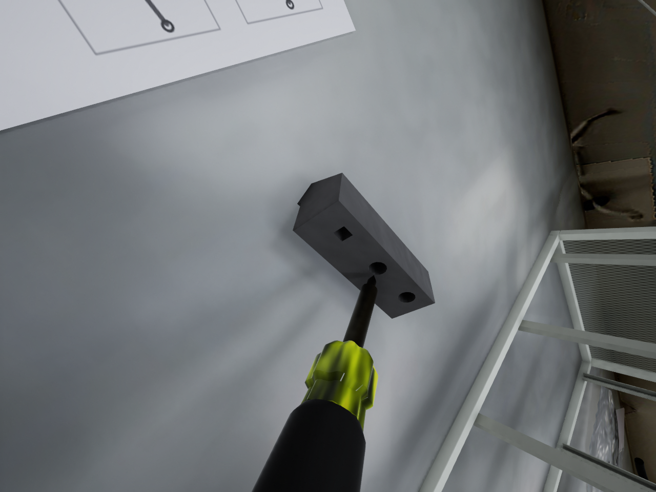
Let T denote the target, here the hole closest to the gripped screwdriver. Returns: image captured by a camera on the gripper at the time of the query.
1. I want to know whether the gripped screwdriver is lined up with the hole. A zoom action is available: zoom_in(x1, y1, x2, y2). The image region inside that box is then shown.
zoom_in(320, 240, 420, 340)
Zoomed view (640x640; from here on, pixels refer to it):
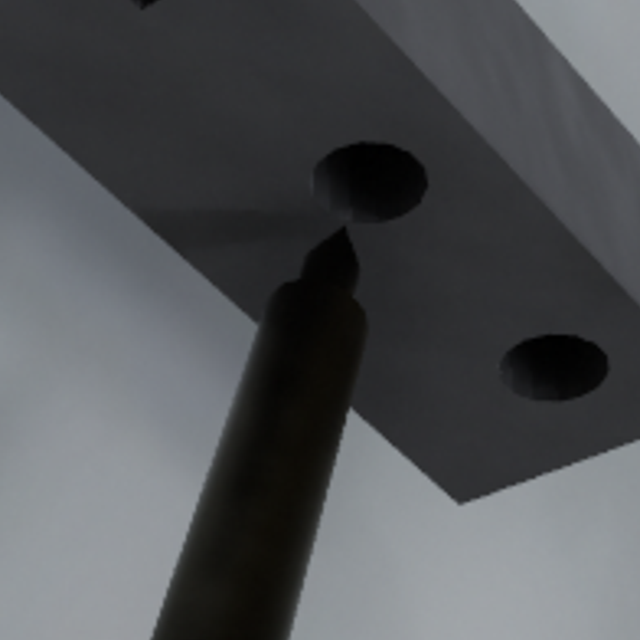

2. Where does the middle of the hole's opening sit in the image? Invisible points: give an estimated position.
[368, 183]

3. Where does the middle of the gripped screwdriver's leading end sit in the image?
[344, 225]

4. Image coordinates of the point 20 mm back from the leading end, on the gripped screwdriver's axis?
[304, 358]

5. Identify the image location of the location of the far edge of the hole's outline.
[369, 223]

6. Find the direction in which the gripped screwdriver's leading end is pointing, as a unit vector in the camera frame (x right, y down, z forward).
[0.30, -0.47, 0.83]

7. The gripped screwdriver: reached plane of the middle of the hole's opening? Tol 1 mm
yes

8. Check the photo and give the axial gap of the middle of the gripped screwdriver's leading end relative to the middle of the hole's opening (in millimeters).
0.5

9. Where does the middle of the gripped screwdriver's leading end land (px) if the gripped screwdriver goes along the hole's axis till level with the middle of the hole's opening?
[344, 221]

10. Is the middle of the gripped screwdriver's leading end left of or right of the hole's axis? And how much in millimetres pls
2.3 mm left

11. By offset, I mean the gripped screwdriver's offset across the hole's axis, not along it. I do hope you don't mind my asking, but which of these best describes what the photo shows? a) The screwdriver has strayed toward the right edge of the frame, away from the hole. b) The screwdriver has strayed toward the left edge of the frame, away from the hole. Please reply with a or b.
b

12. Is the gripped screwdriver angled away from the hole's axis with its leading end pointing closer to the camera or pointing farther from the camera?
farther

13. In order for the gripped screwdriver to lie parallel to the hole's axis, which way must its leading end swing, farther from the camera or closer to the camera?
closer

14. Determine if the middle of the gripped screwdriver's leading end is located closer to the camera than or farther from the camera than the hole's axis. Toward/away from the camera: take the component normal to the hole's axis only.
farther

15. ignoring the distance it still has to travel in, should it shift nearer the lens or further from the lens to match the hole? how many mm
nearer the lens, 4.9 mm

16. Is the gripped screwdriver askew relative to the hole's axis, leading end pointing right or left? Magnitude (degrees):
10° right

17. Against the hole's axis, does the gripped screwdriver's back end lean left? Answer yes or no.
yes

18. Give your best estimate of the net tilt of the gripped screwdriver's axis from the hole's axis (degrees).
17
